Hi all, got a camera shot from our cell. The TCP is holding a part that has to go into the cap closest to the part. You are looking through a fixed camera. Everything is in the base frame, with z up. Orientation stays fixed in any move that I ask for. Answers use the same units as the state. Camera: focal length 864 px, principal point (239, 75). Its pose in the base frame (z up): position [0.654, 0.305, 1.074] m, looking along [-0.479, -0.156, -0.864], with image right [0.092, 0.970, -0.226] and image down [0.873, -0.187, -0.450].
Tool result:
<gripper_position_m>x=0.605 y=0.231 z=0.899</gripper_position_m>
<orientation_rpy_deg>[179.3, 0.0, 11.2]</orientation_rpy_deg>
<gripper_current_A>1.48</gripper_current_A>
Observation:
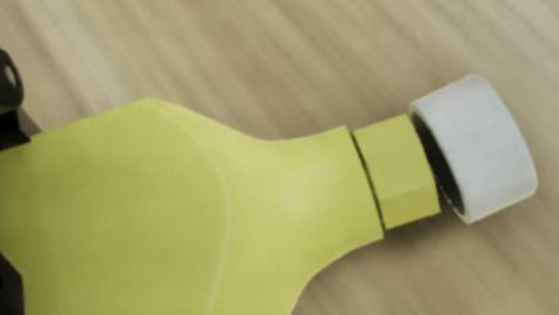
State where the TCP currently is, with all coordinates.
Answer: x=0.605 y=0.231 z=0.899
